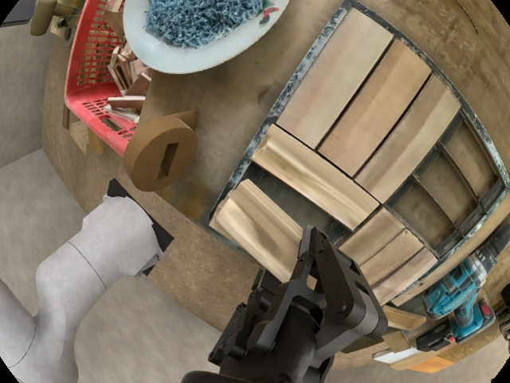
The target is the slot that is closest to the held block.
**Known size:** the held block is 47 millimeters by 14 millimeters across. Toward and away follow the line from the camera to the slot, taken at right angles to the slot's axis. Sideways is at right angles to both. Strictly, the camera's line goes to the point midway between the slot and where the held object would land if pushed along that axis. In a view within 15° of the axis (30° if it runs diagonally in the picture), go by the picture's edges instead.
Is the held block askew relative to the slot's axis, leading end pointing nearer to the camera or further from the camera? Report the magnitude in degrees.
Nearer, 4 degrees
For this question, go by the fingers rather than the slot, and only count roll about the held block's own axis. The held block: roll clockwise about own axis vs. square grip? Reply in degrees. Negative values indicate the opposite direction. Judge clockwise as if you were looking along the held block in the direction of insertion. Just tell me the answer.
2
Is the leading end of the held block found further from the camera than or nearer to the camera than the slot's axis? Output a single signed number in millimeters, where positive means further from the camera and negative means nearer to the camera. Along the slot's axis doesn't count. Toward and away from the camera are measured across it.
-15.6
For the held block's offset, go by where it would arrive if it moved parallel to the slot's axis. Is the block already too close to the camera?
Yes
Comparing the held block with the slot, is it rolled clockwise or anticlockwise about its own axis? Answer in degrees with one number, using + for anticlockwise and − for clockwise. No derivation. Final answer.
-4
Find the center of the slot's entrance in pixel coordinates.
[167, 162]
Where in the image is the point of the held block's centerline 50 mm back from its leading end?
[273, 240]
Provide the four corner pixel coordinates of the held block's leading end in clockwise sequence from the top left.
[240, 181], [248, 177], [222, 214], [213, 219]
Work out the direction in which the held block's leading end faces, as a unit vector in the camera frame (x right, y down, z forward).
[-0.72, -0.67, 0.15]
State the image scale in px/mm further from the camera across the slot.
0.5
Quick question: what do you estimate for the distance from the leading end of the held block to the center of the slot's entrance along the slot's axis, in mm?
84.4 mm
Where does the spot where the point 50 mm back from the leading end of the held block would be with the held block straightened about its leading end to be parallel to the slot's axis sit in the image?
[273, 240]
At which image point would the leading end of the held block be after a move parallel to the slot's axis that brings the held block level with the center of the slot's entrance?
[174, 142]
